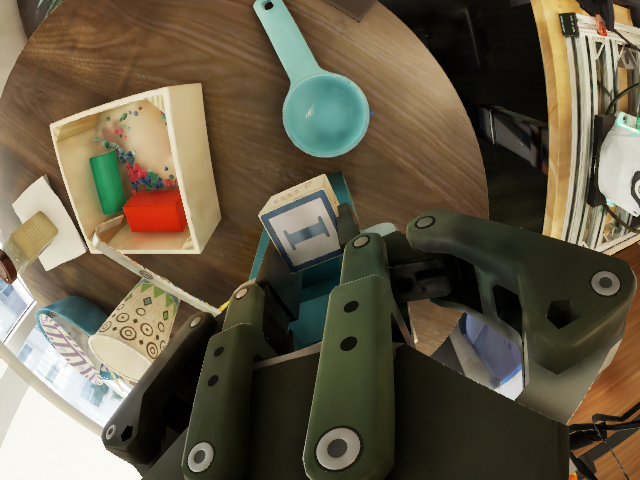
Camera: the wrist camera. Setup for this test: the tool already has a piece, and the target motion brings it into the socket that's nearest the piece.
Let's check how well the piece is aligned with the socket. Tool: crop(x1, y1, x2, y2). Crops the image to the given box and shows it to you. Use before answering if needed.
crop(240, 110, 440, 310)
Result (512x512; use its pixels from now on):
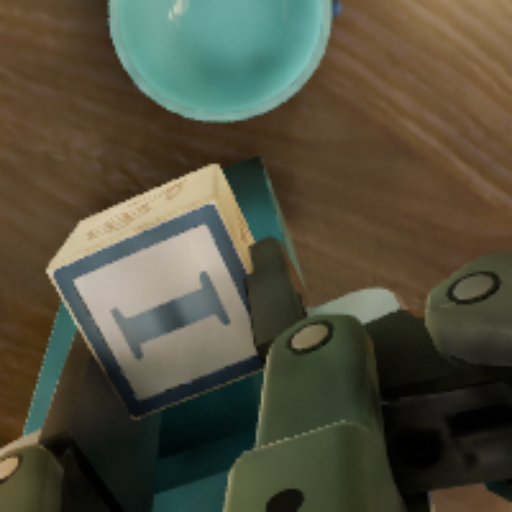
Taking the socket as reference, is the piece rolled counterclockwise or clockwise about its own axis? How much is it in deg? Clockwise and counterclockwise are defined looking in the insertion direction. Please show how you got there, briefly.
Across its leading end, its midline runs from (139, 382) to (286, 328)
Matched to the socket, that would run from (140, 382) to (286, 328)
So it's rolled about 1° counterclockwise
Answer: 1° counterclockwise
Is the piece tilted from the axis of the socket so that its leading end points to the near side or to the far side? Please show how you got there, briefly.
Leading end at (211, 356)
20 mm back along its center line: (166, 257)
If it were straight, that would be at (168, 263)
The difference has a component of 7.8 px to the far side
At about 2.39 px/mm, that's 7.8 / 2.39 = 3.3 mm
Its tail end leans asin(3.3 / 20) = 9° that way, so its leading end points to the near side
Answer: Near side
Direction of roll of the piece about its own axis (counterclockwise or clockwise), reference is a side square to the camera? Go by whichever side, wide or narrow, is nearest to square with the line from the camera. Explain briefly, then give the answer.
Across its leading end, its midline runs from (139, 382) to (286, 328)
Square to the camera, that would run from (139, 389) to (283, 322)
So it's rolled about 11° clockwise
Answer: Clockwise
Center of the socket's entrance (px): (182, 429)
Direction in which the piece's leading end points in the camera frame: [0.39, 0.85, 0.35]
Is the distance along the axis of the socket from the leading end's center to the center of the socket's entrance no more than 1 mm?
No
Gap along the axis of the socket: 13.2 mm
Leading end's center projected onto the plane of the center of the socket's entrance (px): (237, 409)
